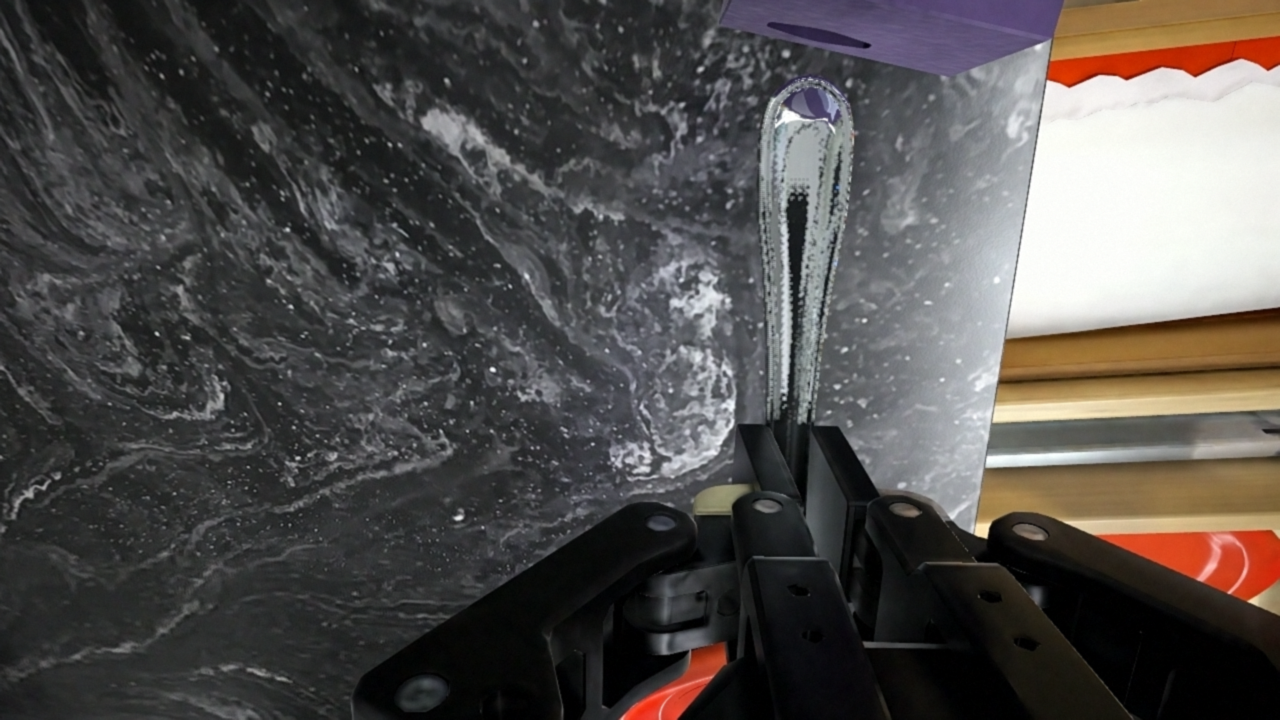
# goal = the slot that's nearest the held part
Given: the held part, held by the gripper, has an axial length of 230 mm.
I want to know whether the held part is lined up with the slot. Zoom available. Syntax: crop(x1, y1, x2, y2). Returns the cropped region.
crop(420, 0, 1000, 580)
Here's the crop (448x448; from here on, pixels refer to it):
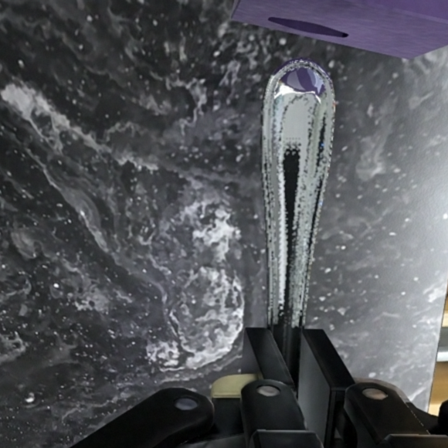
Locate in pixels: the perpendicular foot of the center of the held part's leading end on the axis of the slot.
[300, 59]
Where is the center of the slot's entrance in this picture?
[308, 27]
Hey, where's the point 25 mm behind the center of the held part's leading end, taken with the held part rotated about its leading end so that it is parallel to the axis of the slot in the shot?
[278, 150]
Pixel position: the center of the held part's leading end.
[300, 58]
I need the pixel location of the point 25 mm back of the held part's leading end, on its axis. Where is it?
[295, 152]
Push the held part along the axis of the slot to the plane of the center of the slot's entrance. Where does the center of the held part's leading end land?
[308, 26]
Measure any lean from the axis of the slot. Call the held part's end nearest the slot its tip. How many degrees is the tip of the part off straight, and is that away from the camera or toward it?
4°, away from the camera
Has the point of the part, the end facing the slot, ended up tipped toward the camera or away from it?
Away from it
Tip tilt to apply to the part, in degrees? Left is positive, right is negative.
-11°
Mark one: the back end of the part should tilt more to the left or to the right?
left
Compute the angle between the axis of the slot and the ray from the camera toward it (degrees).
77
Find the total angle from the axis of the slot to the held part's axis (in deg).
12
